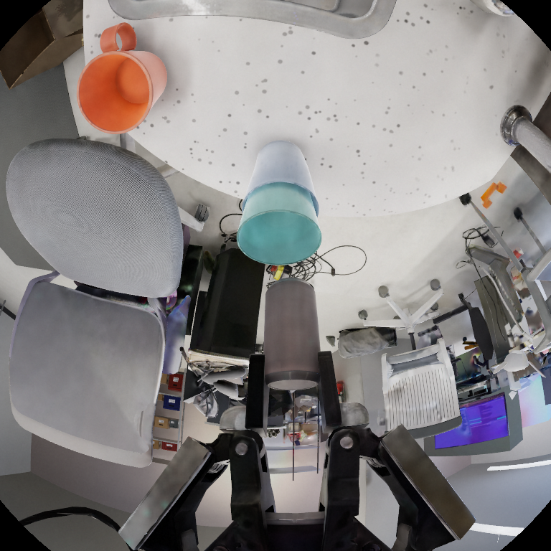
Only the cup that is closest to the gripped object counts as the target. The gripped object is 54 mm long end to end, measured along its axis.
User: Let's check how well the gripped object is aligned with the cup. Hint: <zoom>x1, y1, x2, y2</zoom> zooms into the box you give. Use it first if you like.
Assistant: <zoom>130, 140, 430, 440</zoom>
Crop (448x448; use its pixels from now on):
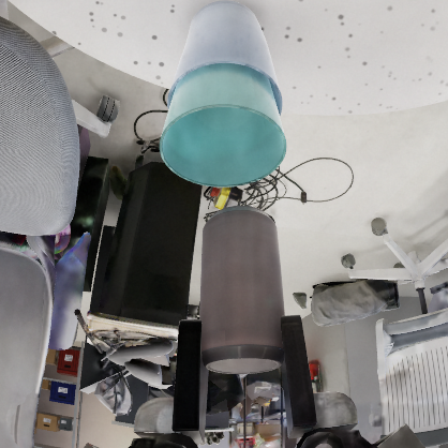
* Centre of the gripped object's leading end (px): [239, 224]
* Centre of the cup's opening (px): [223, 151]
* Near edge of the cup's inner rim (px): [221, 106]
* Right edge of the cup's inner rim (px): [283, 151]
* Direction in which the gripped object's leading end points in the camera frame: [0.01, -0.79, 0.62]
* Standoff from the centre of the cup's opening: 22 mm
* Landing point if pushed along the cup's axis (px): [238, 177]
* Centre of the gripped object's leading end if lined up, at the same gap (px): [222, 200]
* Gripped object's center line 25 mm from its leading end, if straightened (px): [240, 286]
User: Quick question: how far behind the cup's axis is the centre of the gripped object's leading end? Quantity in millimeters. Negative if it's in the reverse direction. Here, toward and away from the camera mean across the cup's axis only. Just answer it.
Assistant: 16
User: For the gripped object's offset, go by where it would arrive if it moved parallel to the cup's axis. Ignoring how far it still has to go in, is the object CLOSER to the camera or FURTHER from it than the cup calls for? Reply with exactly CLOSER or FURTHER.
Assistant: FURTHER
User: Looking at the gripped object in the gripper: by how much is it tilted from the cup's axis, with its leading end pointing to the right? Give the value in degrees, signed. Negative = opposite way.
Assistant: -1
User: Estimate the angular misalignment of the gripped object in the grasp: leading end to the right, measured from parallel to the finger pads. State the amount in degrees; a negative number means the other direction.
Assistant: 1
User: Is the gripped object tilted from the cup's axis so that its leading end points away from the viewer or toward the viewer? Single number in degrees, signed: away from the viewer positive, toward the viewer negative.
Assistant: 5
